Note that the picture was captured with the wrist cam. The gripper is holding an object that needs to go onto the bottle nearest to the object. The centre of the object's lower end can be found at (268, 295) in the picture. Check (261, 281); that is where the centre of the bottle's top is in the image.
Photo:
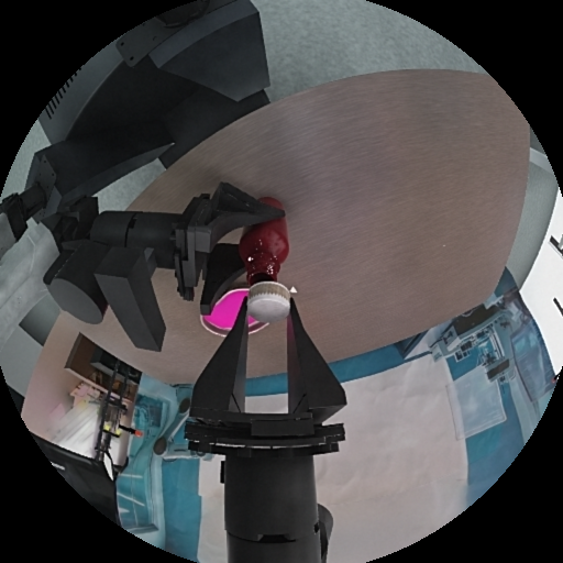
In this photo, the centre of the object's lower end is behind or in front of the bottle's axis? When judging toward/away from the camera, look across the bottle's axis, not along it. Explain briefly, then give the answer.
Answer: Leading end at (268, 295), bottle at (261, 281)
Gap along the axis ≈ 28.5 mm
Pushed straight on, it lands at (269, 269)
Its miss has a component of 12.8 px toward the viewer
Scale that way ≈ 0.87 px/mm
Offset = 12.8 / 0.87 = 14.7 mm
Final answer: In front
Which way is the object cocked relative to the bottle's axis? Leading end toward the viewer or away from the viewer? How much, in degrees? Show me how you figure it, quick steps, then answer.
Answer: If it were straight, the object would be seen about 48° from end-on
It's seen about 51° from end-on
Its tail end leans 51 - 48 = 3° away from the viewer, so its leading end points toward the viewer
Final answer: 3° toward
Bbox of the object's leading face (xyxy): [247, 281, 289, 307]
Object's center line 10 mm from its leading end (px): (268, 306)
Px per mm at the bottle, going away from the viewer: 0.8
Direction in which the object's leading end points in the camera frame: [-0.01, -0.74, 0.68]
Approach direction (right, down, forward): [-0.02, -0.70, 0.71]
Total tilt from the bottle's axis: 3°
